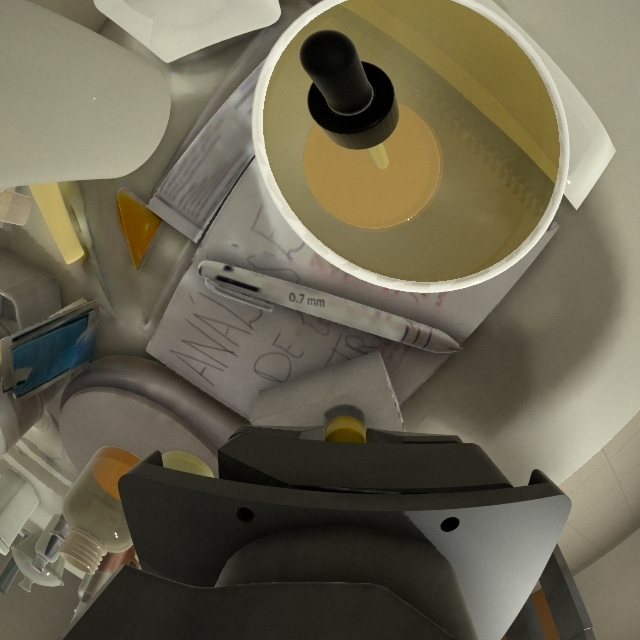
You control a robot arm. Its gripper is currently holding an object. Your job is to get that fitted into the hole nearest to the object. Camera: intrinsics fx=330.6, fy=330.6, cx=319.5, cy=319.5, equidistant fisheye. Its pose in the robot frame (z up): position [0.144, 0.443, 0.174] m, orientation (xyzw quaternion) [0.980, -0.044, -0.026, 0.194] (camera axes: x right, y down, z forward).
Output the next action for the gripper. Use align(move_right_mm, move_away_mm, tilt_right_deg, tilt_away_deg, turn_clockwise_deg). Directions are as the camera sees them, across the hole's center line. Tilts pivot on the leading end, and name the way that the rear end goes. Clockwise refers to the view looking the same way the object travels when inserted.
align(-0.3, -3.6, 1, 26, 0)
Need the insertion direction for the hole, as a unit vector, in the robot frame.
[0.00, 0.00, -1.00]
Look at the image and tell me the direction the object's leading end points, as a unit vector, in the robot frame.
[0.00, -0.43, -0.90]
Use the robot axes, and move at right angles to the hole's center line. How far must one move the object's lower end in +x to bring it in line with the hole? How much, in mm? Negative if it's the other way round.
-0.2
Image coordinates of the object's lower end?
(344, 435)
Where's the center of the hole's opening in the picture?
(343, 421)
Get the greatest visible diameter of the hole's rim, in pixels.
44
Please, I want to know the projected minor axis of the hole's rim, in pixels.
33
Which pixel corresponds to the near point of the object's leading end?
(344, 415)
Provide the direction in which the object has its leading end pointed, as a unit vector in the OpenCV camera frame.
[0.07, 0.05, 1.00]
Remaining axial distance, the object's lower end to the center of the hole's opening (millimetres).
7.2 mm
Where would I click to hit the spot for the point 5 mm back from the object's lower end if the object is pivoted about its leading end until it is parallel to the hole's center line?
(345, 442)
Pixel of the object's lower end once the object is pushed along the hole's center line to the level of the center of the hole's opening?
(344, 426)
